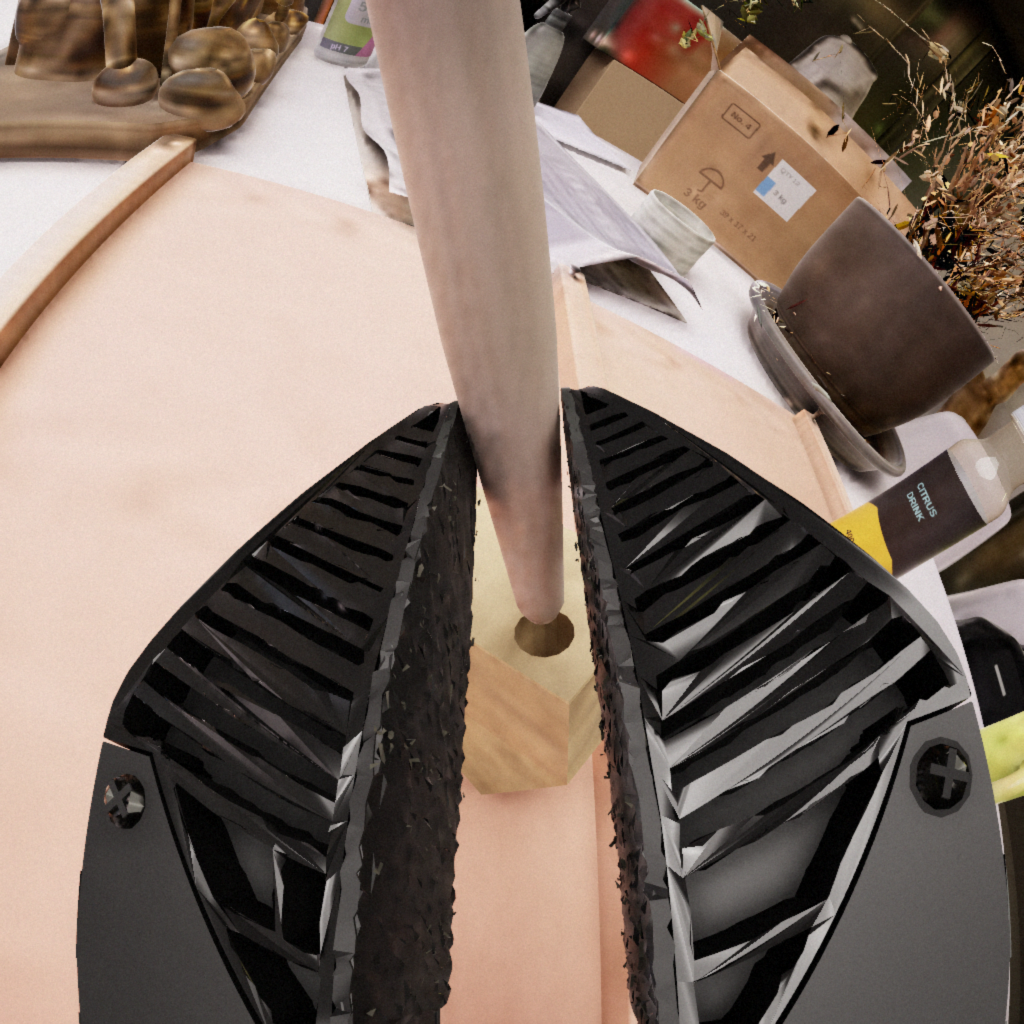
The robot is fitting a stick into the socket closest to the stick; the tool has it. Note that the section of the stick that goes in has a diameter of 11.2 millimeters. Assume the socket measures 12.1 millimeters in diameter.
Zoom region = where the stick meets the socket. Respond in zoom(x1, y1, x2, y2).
zoom(430, 440, 690, 700)
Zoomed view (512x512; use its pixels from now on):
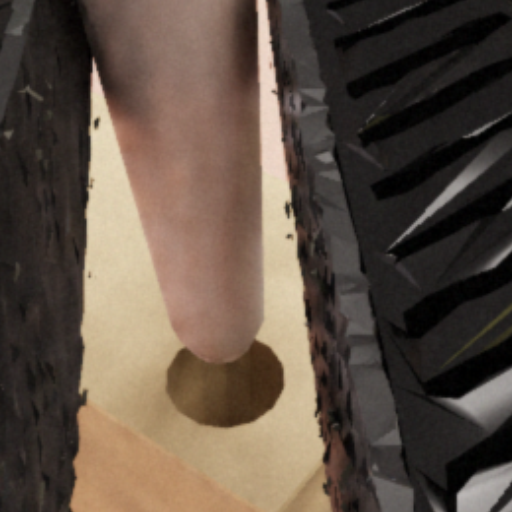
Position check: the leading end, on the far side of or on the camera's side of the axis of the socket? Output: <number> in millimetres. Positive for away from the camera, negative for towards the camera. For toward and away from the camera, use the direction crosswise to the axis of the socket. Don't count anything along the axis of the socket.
0
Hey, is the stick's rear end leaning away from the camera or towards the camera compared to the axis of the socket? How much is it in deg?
Towards, 9°
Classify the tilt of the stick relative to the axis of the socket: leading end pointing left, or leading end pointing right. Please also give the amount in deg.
Right, 3°
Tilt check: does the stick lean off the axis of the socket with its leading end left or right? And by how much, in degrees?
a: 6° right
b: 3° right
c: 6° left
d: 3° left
b
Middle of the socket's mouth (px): (225, 378)
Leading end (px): (220, 335)
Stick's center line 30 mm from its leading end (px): (189, 129)
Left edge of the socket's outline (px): (164, 381)
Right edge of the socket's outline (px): (285, 374)
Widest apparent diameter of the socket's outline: 118 px
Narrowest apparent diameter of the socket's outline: 93 px
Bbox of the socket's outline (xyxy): [166, 333, 284, 427]
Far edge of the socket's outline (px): (222, 332)
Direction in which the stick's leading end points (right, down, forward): [0.12, 0.65, 0.75]
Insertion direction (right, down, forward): [0.08, 0.76, 0.65]
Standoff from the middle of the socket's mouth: 7 mm
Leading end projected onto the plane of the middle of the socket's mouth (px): (222, 377)
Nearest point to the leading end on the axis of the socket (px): (222, 336)
